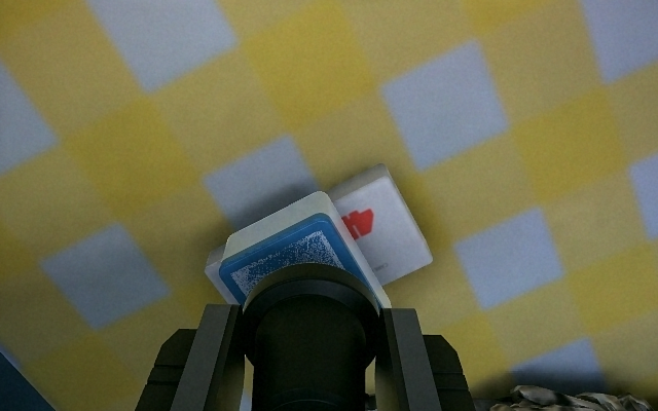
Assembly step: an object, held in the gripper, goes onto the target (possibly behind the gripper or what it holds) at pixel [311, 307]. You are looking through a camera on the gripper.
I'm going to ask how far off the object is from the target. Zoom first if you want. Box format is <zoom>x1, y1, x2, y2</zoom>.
<zoom>140, 61, 490, 411</zoom>
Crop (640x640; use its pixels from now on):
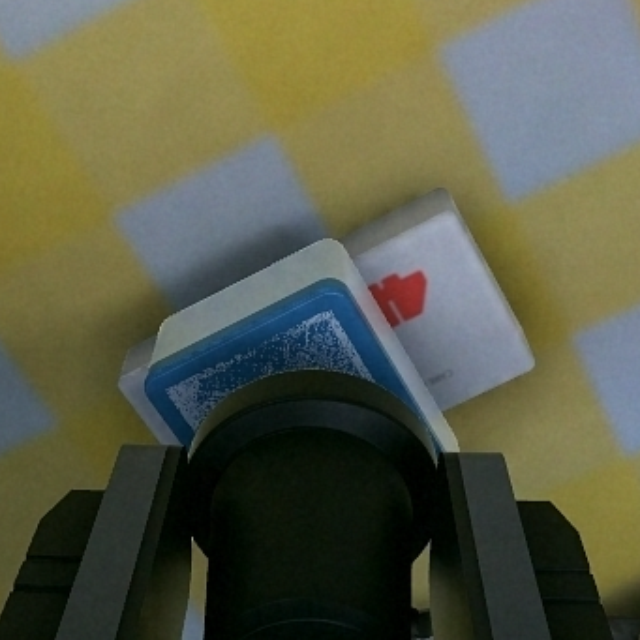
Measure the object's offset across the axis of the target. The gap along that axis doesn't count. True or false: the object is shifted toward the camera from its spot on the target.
True
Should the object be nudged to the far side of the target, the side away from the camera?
Yes
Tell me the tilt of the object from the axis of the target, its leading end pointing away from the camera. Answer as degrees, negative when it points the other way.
-2
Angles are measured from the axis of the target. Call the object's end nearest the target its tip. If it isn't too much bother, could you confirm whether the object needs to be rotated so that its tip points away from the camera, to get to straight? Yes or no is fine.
Yes
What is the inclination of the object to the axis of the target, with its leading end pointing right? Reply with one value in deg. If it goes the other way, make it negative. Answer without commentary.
1
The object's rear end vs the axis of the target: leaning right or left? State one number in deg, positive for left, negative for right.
1
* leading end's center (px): (312, 470)
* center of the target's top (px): (313, 451)
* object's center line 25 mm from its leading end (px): (307, 622)
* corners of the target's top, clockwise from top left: (132, 383), (339, 279), (481, 515), (291, 599)
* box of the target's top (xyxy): [132, 279, 481, 599]
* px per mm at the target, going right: 7.2
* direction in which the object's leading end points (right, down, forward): [-0.01, -0.45, 0.89]
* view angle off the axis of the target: 35 degrees
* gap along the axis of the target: 13 mm
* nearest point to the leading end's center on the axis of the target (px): (313, 512)
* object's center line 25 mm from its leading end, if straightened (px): (313, 615)
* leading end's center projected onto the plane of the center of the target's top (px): (312, 412)
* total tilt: 2 degrees
